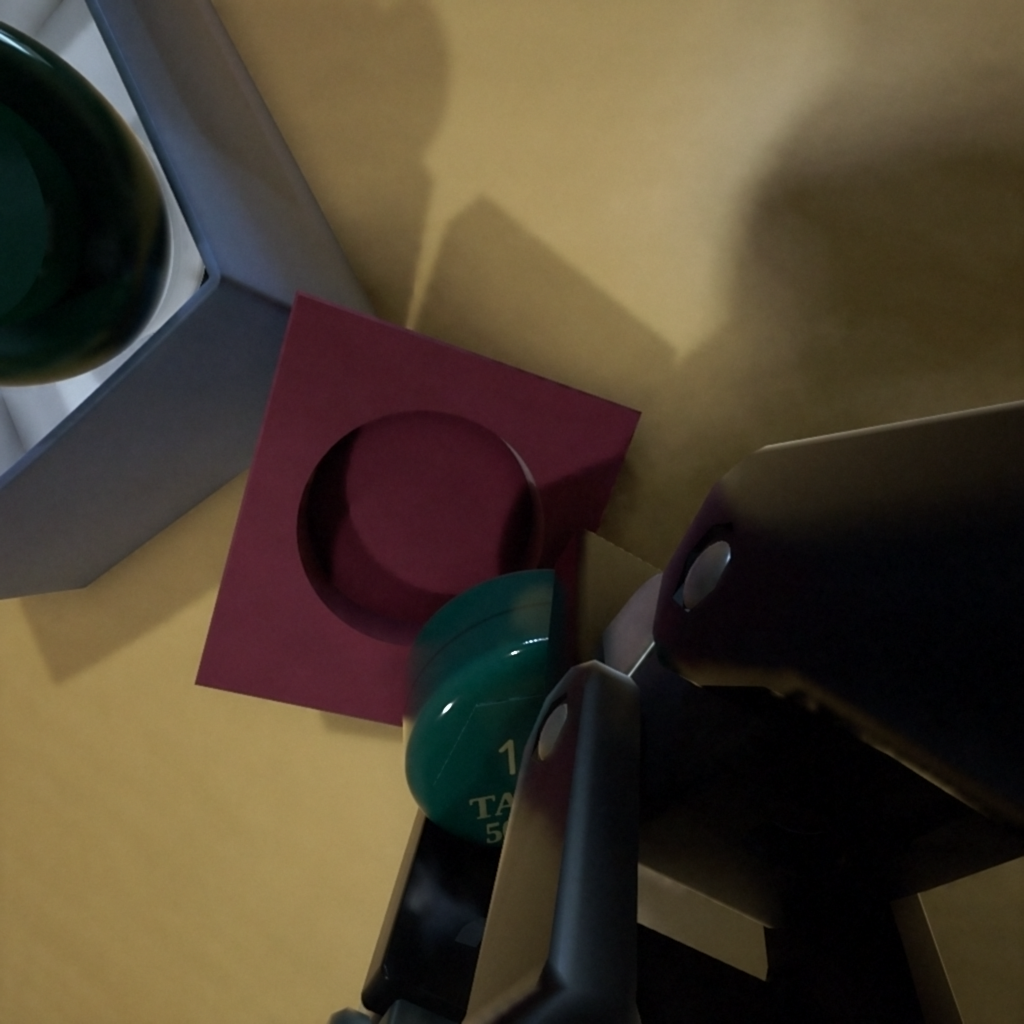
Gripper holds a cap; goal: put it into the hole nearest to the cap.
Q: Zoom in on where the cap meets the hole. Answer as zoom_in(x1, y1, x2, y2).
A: zoom_in(160, 300, 750, 890)
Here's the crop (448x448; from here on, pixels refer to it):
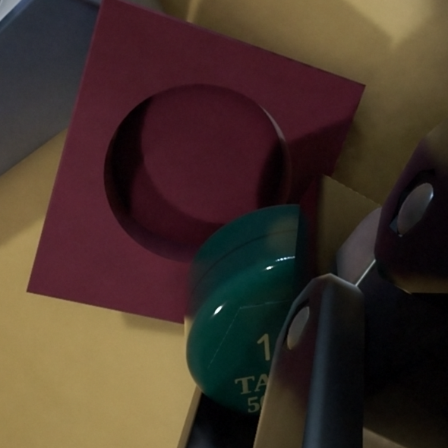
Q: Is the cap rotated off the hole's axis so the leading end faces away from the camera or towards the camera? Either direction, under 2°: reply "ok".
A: Towards
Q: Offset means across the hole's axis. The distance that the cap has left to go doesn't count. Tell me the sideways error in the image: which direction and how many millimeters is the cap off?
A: Right, 11 mm
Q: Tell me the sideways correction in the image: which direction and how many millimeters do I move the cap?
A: Left, 11 mm
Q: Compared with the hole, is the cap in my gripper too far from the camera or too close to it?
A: It's too far from the camera.
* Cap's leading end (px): (278, 281)
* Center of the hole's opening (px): (200, 177)
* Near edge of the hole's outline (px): (175, 86)
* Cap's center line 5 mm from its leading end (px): (283, 298)
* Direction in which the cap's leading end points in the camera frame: [-0.19, -0.46, 0.87]
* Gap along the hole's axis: 15 mm
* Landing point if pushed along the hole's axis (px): (267, 251)
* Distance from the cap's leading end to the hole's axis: 25 mm
